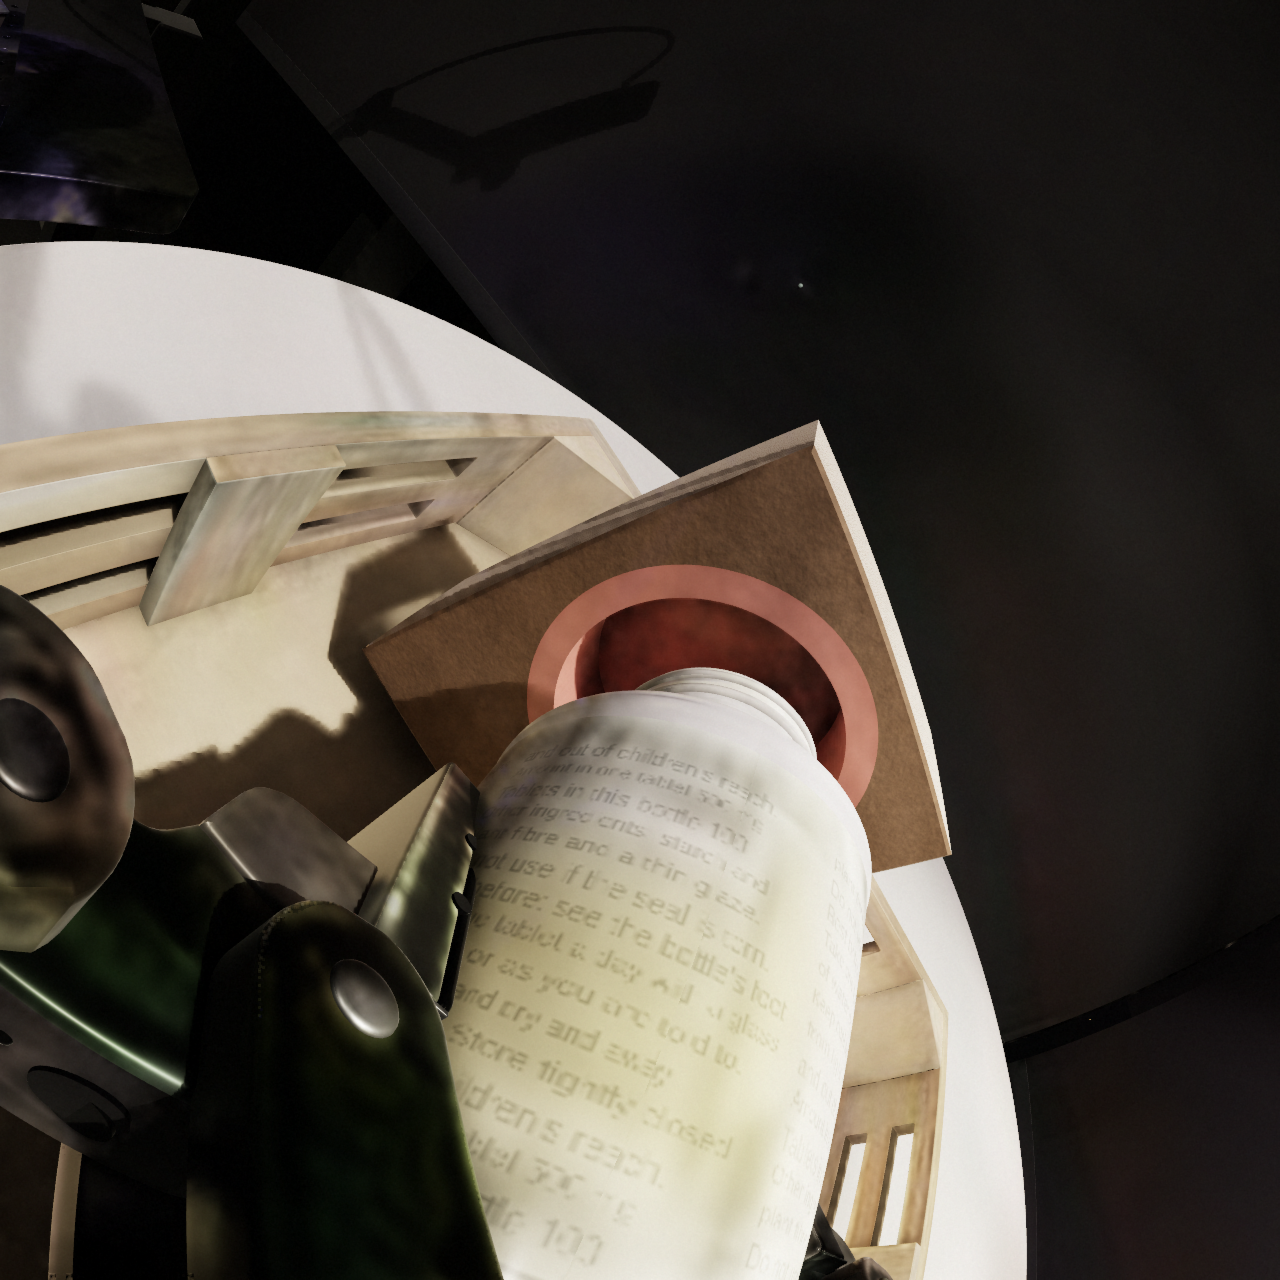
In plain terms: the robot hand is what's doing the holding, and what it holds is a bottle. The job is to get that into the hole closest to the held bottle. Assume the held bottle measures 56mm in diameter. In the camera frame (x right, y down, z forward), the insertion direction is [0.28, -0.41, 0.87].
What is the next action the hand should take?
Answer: Swing the bottle's tail end 3.2 degrees toward the viewer, pivoting on its leading end. Move the bottle 4.6 mm to the left and 4.6 mm away from the viewer. Then push it straight in.
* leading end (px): (716, 753)
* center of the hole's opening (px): (693, 739)
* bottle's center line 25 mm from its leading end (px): (674, 856)
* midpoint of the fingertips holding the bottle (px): (564, 973)
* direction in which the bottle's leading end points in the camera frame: [0.33, -0.45, 0.83]
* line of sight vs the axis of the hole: 35.8 degrees
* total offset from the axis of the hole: 6.5 mm
